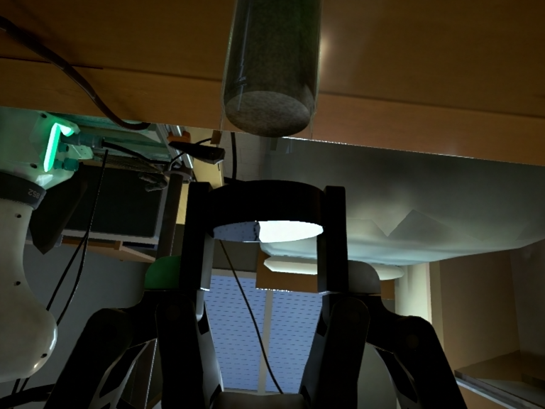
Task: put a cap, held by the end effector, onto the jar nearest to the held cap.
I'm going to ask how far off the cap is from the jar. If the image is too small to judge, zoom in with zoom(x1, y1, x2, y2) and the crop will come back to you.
zoom(130, 70, 380, 320)
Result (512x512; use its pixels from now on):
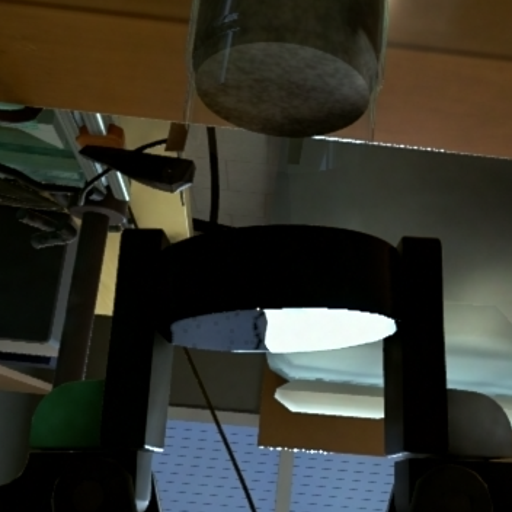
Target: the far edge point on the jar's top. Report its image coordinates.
[278, 137]
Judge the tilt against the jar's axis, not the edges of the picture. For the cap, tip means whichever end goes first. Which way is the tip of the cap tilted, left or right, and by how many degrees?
Left, 7 degrees
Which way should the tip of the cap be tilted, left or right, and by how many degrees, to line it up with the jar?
Right, 7 degrees
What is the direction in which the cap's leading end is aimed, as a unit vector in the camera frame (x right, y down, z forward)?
[-0.03, -0.96, 0.26]
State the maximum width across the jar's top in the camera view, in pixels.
176 px
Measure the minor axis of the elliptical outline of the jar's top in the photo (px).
95 px
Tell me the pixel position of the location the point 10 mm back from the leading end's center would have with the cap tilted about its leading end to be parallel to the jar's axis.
[272, 317]
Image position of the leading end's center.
[277, 264]
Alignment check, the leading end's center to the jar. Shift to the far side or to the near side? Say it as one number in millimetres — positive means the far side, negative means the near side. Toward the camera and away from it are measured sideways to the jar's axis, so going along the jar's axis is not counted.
7
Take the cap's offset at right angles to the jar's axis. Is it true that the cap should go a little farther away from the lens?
Yes
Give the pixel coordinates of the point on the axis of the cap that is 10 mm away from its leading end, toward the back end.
[278, 317]
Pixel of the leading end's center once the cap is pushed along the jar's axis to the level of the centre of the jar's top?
[295, 79]
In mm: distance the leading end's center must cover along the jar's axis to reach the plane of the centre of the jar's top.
39 mm
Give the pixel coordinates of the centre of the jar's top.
[282, 95]
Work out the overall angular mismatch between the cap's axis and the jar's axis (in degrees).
7°
